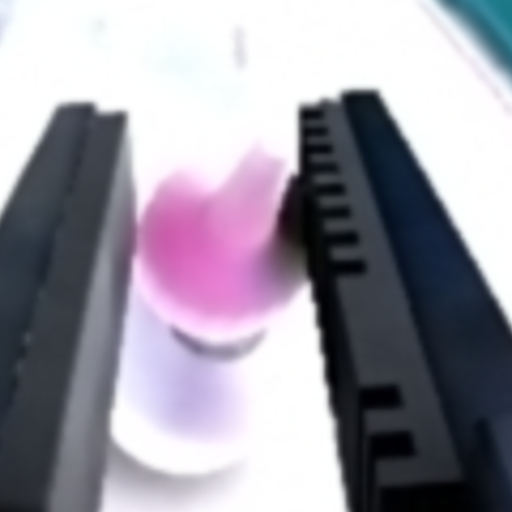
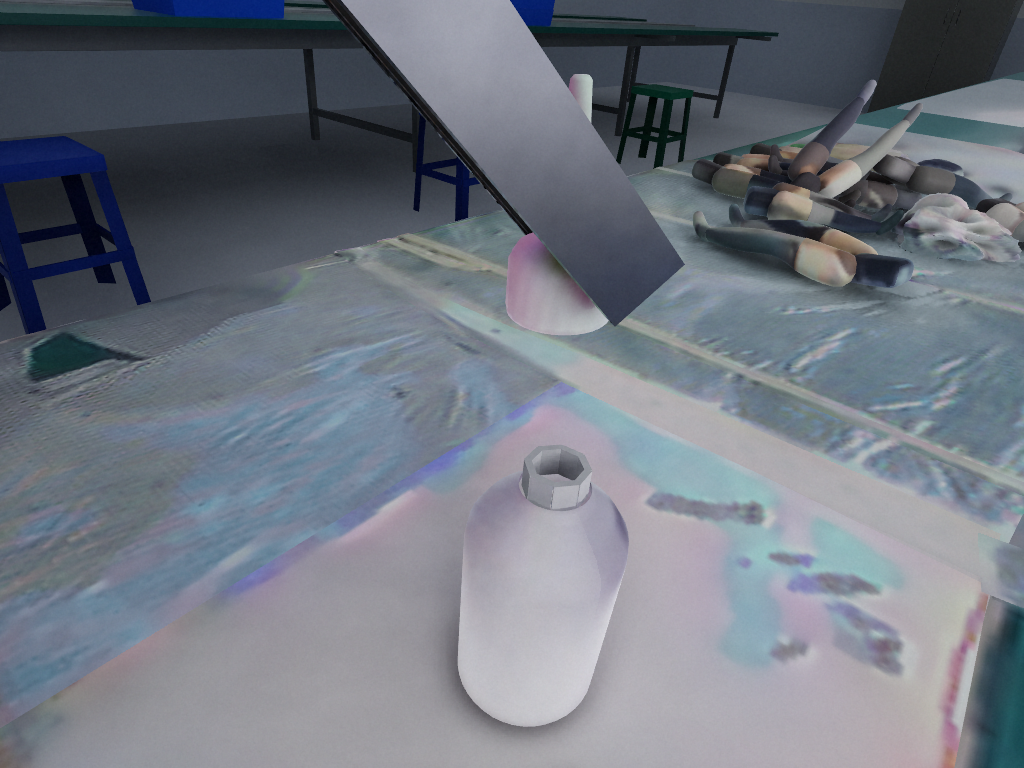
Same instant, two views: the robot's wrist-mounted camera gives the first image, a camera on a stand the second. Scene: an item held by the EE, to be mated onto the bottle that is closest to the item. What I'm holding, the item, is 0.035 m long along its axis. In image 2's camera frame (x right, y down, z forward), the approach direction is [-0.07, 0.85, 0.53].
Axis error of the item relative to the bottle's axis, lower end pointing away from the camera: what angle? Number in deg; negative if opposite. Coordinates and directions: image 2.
6
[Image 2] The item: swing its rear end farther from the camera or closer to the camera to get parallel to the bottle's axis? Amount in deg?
farther, 6°
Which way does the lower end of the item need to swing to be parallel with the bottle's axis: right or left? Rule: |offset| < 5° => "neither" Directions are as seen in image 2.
neither
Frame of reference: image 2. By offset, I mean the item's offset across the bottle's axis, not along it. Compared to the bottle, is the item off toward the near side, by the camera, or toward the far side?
Toward the near side, 1.0 mm.
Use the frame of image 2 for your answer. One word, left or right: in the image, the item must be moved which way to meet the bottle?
right
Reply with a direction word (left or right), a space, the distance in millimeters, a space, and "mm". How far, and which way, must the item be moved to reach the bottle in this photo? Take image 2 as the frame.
right 3.3 mm
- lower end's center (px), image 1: x=217, y=257
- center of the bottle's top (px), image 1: x=219, y=300
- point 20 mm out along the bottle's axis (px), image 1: x=220, y=255
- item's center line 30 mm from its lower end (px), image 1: x=261, y=160
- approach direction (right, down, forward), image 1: [-0.04, 0.28, 0.96]
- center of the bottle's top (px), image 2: x=557, y=464
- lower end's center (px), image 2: x=557, y=313
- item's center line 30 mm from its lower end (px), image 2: x=577, y=115
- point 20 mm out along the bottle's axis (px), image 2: x=570, y=372
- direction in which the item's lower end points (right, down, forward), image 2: [-0.04, 0.79, 0.62]
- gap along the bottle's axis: 31.1 mm
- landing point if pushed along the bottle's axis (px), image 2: x=539, y=465
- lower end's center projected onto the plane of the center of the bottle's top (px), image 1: x=216, y=327
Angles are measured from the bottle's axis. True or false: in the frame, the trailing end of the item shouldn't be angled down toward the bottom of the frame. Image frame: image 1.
True
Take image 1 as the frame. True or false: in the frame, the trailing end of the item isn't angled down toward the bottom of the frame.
False
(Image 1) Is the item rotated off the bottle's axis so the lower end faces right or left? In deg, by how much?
left, 6°
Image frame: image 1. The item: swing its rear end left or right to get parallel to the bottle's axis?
left
